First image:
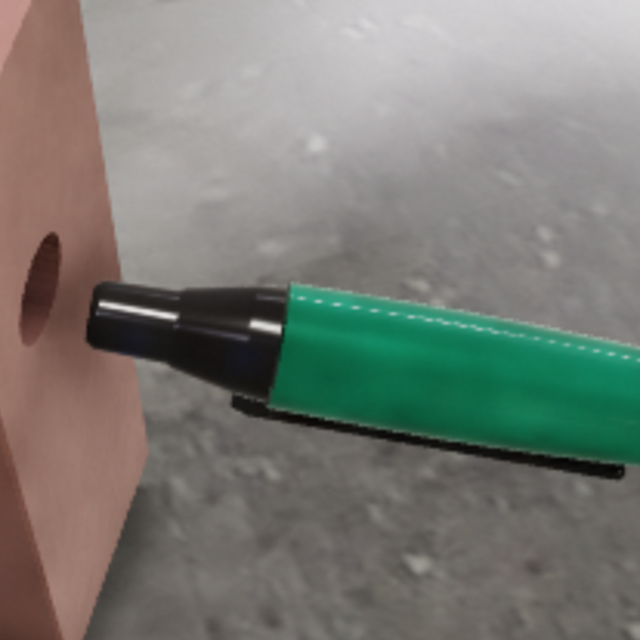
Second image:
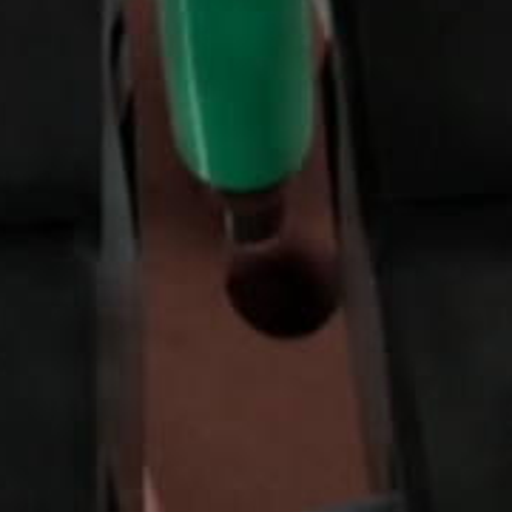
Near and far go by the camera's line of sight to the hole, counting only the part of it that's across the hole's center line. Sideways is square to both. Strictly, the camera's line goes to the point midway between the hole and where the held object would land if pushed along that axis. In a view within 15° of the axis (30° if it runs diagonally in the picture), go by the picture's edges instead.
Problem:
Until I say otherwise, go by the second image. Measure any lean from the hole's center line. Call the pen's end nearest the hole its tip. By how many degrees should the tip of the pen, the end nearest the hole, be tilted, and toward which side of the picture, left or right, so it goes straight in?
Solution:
12° to the left
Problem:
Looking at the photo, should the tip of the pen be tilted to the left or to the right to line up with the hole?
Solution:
To the left.
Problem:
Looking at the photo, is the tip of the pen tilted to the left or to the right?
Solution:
To the right.
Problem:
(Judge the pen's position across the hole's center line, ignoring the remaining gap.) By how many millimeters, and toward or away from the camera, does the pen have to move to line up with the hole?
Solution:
2.6 mm toward the camera.
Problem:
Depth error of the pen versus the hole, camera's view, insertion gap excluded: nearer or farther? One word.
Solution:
farther
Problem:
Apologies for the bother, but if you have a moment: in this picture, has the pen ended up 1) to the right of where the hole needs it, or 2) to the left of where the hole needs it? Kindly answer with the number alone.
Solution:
2
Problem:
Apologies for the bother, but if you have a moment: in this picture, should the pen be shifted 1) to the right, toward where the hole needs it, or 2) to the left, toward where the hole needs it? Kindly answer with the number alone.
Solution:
1
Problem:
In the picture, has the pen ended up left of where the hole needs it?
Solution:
Yes
